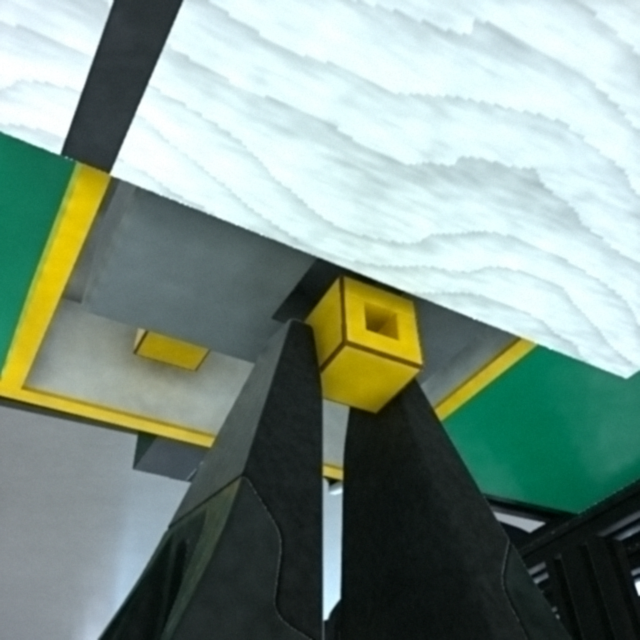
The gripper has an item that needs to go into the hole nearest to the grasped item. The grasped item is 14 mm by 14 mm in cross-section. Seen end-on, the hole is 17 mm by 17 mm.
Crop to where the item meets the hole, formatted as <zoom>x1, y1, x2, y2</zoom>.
<zoom>200, 120, 540, 460</zoom>
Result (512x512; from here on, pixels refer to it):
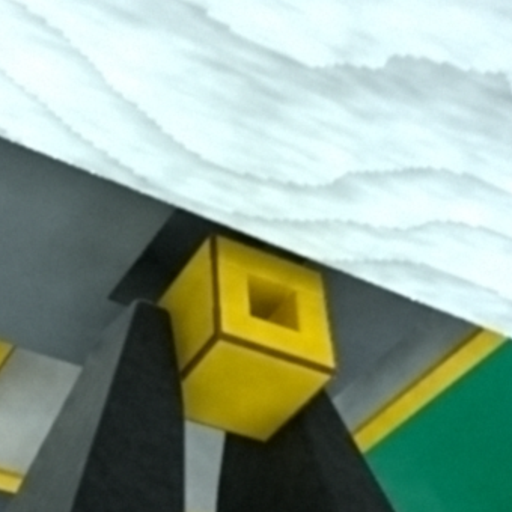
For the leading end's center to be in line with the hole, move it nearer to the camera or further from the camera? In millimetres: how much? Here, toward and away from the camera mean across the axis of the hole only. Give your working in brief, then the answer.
Leading end at (236, 290), hole at (206, 278)
Gap along the axis ≈ 3.8 mm
Pushed straight in, it lands at (233, 265)
Its miss has a component of 10.7 px nearer to the camera
Scale that way ≈ 5.96 px/mm
Offset = 10.7 / 5.96 = 1.8 mm
=> 1.8 mm further
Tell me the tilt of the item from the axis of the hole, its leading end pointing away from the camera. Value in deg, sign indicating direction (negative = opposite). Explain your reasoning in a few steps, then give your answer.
Leading end at (236, 290)
10 mm back along its center line: (241, 362)
If it were straight, that would be at (243, 362)
The difference has a component of 0.4 px nearer to the camera
At about 5.86 px/mm, that's 0.4 / 5.86 = 0.1 mm
Its rear end leans asin(0.1 / 10) = 1° that way, so its leading end points further from the camera
=> 1
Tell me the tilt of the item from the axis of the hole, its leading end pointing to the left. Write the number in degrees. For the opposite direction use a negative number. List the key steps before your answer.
Leading end at (236, 290)
10 mm back along its center line: (241, 362)
If it were straight, that would be at (243, 362)
The difference has a component of 2.0 px to the left
At about 9.65 px/mm, that's 2.0 / 9.65 = 0.2 mm
Its rear end leans asin(0.2 / 10) = 1° that way, so its leading end points to the right
=> -1
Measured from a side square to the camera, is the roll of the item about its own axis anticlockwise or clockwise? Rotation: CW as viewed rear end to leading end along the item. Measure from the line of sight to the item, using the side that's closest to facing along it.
Clockwise
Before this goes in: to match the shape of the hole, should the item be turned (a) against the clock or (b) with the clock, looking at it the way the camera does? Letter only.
b
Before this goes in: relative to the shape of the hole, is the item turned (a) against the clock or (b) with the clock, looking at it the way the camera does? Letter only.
a
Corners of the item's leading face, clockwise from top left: (211, 229), (324, 271), (258, 343), (151, 308)
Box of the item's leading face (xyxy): [151, 229, 324, 343]
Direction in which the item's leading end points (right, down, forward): [-0.02, -0.75, 0.66]
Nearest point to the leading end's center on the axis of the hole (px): (207, 303)
